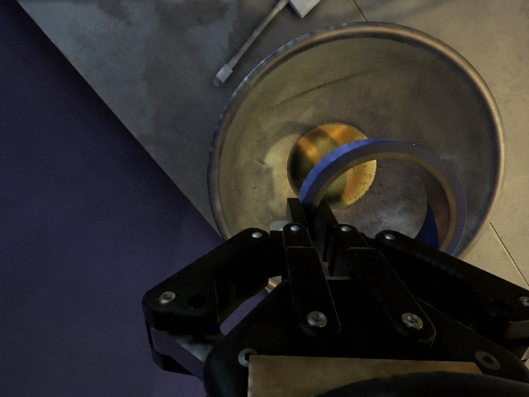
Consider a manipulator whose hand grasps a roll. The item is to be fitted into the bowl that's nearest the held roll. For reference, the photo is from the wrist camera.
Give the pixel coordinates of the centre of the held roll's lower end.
[367, 211]
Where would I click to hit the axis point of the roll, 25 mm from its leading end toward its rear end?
[381, 225]
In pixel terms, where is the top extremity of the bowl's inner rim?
[365, 30]
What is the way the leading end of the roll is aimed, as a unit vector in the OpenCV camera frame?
[0.05, -0.28, 0.96]
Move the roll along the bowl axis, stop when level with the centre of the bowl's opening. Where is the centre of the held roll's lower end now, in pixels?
[364, 207]
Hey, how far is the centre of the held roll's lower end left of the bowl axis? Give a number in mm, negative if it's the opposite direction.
-9.9
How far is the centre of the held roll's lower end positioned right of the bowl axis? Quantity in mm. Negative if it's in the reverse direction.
9.9
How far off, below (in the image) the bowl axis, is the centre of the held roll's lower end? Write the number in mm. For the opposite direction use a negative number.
13.9
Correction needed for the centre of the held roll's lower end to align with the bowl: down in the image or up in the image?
Up
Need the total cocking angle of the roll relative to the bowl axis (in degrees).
0°
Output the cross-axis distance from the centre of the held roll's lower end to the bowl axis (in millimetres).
17.1 mm
